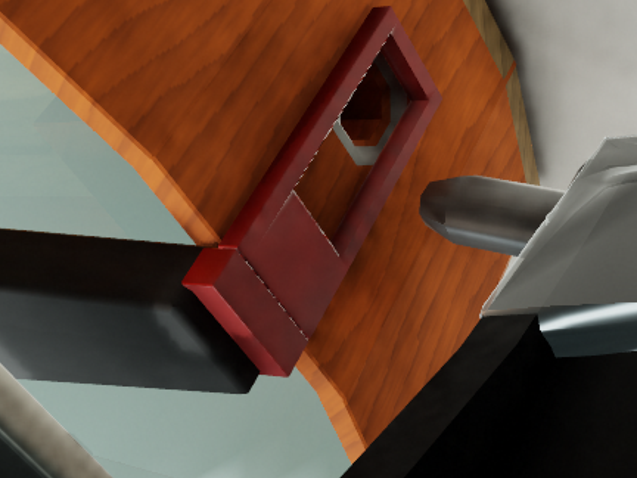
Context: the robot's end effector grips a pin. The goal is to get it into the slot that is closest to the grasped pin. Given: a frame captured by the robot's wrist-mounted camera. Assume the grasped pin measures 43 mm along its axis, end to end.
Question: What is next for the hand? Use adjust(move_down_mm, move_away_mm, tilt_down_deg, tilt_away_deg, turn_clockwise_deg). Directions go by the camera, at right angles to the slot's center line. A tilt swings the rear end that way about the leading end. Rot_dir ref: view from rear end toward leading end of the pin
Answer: adjust(-7.2, -6.5, -9, 1, 0)
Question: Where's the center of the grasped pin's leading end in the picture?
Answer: (430, 202)
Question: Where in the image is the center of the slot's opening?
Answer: (365, 143)
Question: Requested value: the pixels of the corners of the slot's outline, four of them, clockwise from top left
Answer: (389, 41), (424, 101), (340, 251), (297, 191)
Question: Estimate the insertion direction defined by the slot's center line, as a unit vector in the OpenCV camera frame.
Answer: [-0.88, 0.03, 0.47]
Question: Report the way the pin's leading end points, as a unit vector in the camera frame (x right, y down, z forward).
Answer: [-0.87, -0.12, 0.48]
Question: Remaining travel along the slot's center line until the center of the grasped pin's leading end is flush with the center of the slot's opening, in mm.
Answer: 5 mm
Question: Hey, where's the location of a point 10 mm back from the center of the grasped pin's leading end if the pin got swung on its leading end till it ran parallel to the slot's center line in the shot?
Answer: (501, 202)
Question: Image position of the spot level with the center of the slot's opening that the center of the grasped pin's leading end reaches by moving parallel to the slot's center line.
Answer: (398, 202)
